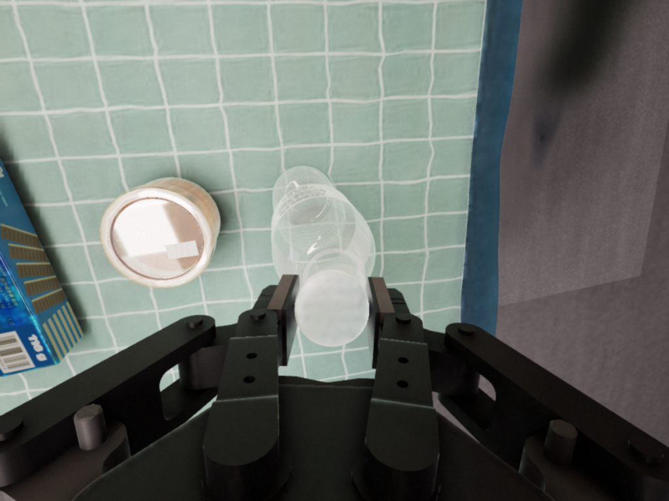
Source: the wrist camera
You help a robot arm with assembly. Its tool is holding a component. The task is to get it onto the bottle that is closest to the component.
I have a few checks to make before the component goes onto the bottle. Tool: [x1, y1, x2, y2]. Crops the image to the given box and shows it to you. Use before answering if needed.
[270, 220, 400, 350]
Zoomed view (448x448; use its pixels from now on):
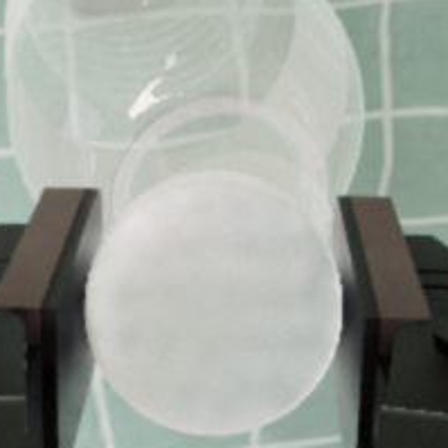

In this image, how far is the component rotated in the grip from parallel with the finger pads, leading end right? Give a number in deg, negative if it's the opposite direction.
-1

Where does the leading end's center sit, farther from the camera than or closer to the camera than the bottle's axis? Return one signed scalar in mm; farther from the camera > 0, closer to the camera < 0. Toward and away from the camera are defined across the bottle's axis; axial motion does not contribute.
0.9

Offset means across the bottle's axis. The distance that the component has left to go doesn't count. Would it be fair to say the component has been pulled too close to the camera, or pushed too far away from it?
pushed

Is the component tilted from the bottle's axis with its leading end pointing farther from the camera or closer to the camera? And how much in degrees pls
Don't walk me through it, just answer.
farther, 20°

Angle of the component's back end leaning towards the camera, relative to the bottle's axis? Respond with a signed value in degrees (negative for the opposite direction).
20

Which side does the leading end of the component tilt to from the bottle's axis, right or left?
right

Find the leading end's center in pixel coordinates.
(214, 289)

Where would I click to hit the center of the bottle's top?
(237, 242)

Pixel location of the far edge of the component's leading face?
(251, 403)

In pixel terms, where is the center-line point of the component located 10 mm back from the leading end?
(213, 304)

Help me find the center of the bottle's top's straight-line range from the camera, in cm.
16.8 cm

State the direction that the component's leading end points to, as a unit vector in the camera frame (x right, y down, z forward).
[0.00, -0.03, 1.00]

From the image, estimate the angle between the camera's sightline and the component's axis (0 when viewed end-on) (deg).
10°

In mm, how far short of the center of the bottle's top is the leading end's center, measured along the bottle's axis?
8.0 mm

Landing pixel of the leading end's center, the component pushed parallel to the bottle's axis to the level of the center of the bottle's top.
(205, 260)

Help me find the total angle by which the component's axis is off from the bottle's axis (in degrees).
21°
